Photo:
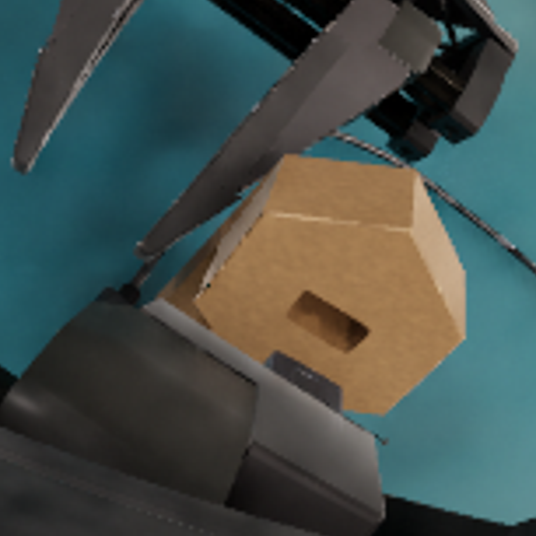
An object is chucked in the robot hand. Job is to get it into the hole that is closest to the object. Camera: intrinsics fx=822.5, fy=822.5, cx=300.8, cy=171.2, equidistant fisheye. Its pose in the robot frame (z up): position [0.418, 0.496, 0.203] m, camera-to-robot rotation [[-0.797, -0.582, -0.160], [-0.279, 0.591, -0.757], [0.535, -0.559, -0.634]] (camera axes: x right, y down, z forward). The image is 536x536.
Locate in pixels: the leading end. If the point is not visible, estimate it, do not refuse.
[298, 381]
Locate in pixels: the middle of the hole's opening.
[327, 323]
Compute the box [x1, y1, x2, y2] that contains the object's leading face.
[252, 345, 345, 414]
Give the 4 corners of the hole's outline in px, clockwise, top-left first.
[306, 288], [373, 330], [348, 356], [282, 316]
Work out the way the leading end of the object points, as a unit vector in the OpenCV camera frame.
[0.08, -0.35, 0.93]
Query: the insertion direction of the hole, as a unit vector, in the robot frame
[0.00, -0.98, -0.22]
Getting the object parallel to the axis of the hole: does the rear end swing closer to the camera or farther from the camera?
farther
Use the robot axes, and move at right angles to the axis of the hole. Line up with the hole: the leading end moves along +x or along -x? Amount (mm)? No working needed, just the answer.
3.0 mm -x
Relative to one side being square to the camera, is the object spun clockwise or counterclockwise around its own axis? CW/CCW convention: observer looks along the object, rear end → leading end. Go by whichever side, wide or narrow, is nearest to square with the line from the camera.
clockwise
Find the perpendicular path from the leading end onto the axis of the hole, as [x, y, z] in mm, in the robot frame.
[-3.0, -0.3, 1.3]
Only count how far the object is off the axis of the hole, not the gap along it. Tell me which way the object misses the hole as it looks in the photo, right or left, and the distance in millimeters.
Left, 3.3 millimeters
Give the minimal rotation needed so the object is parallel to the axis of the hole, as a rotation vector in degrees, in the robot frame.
[-9, 0, 0]
